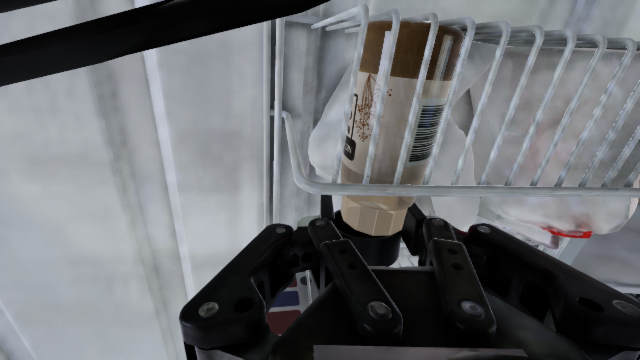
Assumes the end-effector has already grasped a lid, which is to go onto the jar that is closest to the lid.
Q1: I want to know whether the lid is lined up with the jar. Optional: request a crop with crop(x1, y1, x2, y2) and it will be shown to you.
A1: crop(300, 130, 440, 270)
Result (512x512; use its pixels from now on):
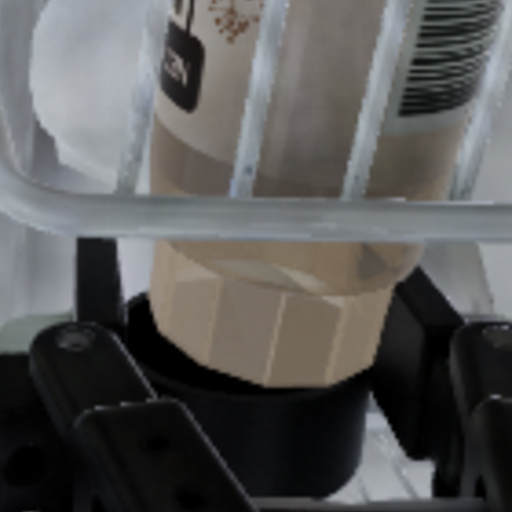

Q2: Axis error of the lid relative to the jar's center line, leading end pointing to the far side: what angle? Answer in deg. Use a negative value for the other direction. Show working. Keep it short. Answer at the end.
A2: Leading end at (237, 332)
20 mm back along its center line: (231, 434)
If it were straight, that would be at (218, 424)
The difference has a component of 7.9 px to the near side
At about 3.7 px/mm, that's 7.9 / 3.7 = 2.1 mm
Its tail end leans asin(2.1 / 20) = 6° that way, so its leading end points to the far side
=> 6

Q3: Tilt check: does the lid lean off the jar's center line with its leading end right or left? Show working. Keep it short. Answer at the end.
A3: Leading end at (237, 332)
20 mm back along its center line: (231, 434)
If it were straight, that would be at (218, 424)
The difference has a component of 15.4 px right
At about 5.81 px/mm, that's 15.4 / 5.81 = 2.7 mm
Its tail end leans asin(2.7 / 20) = 8° that way, so its leading end points left
=> Left
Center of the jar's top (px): (262, 316)
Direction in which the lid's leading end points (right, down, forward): [0.00, -0.94, -0.33]
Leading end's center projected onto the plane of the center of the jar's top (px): (242, 312)
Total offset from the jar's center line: 3.3 mm
